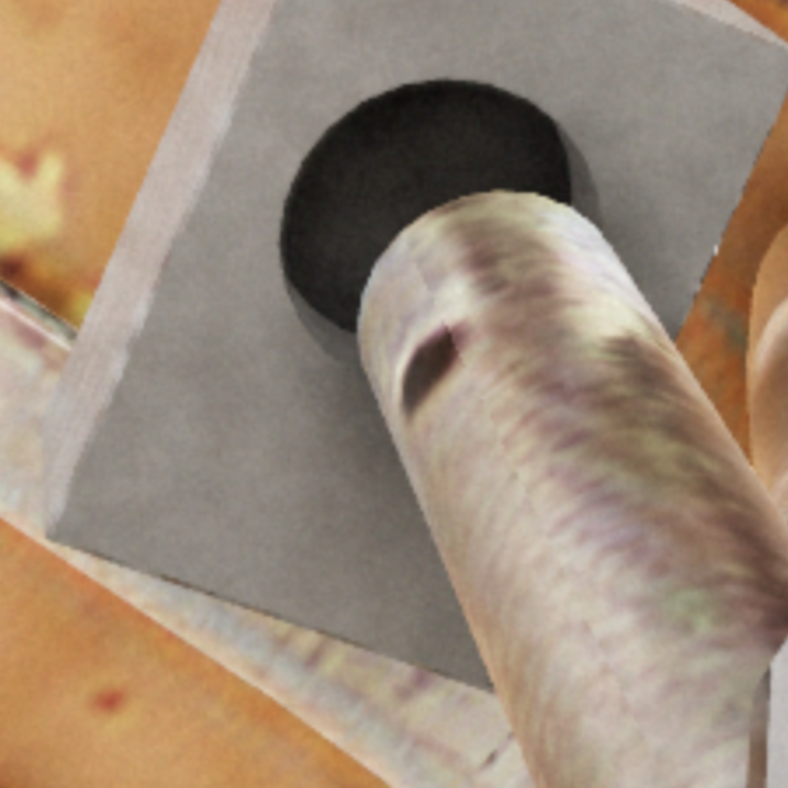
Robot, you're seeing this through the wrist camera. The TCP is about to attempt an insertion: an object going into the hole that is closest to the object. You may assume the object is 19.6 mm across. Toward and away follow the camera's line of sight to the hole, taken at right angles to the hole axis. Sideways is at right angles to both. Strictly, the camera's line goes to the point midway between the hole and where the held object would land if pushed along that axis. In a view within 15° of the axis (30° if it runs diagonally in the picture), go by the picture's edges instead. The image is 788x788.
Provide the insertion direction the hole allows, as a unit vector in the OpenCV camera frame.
[-0.19, -0.20, 0.96]
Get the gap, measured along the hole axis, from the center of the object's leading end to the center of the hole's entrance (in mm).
5.2
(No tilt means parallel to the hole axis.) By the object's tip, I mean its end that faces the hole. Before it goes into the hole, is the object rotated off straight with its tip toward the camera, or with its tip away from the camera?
It's rotated with its tip toward the camera.
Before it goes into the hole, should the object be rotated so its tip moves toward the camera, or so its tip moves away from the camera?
It should be rotated so its tip moves away from the camera.
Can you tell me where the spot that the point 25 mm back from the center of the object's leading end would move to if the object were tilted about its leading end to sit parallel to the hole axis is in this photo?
(559, 435)
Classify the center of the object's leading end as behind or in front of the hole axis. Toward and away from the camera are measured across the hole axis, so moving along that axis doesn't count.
Behind
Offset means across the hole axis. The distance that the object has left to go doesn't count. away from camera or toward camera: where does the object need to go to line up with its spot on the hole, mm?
toward camera, 5.6 mm
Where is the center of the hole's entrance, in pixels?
(442, 238)
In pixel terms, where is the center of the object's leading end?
(494, 321)
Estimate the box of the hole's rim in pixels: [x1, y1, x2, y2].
[278, 78, 603, 395]
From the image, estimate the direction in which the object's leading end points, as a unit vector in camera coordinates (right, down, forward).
[-0.22, -0.29, 0.93]
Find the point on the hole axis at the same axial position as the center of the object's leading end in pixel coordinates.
(453, 257)
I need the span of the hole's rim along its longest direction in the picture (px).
328
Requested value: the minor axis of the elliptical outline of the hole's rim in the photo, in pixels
311
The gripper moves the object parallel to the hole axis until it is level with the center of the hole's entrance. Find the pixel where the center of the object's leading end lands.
(482, 300)
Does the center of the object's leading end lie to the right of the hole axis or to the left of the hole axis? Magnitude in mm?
0.3 mm right
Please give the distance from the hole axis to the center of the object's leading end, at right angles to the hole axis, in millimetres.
5.7
